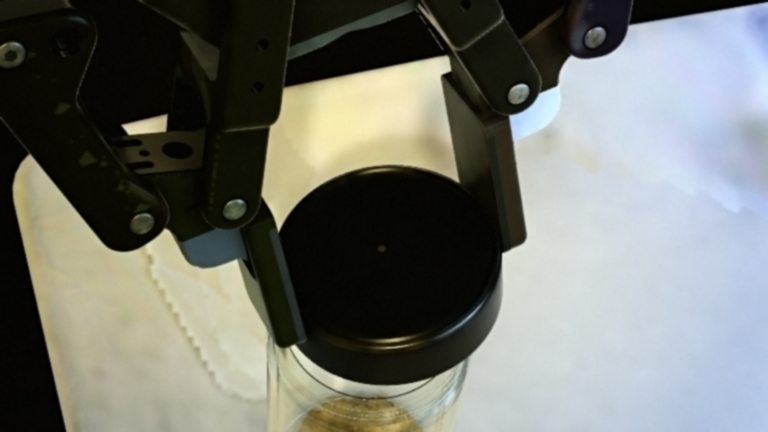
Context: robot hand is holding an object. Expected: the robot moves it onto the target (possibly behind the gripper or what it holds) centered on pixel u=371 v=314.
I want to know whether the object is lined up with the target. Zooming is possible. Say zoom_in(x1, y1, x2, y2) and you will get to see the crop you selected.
zoom_in(170, 2, 600, 432)
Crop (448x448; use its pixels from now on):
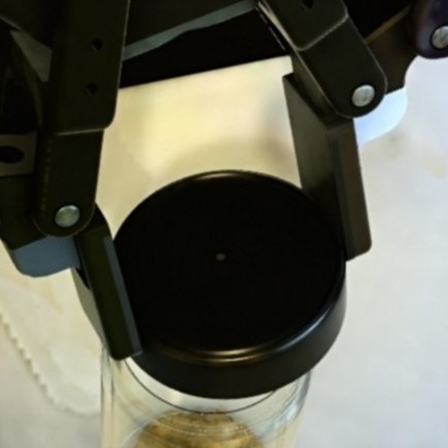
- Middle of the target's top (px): (209, 325)
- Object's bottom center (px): (229, 300)
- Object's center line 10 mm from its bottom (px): (226, 273)
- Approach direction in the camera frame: [-0.03, 0.48, 0.88]
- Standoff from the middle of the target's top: 5 mm
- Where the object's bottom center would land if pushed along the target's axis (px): (228, 309)
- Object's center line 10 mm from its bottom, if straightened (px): (231, 278)

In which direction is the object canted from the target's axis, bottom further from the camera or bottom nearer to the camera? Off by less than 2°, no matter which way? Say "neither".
Nearer

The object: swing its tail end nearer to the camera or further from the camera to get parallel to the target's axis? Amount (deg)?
6.9° nearer

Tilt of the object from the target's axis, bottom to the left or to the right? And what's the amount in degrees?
6.3° right

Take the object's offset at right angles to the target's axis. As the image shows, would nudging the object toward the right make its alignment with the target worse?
Yes

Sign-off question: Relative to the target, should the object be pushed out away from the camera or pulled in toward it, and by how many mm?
In toward the camera, 4 mm

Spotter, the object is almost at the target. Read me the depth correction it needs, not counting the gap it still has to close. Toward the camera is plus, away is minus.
+4 mm
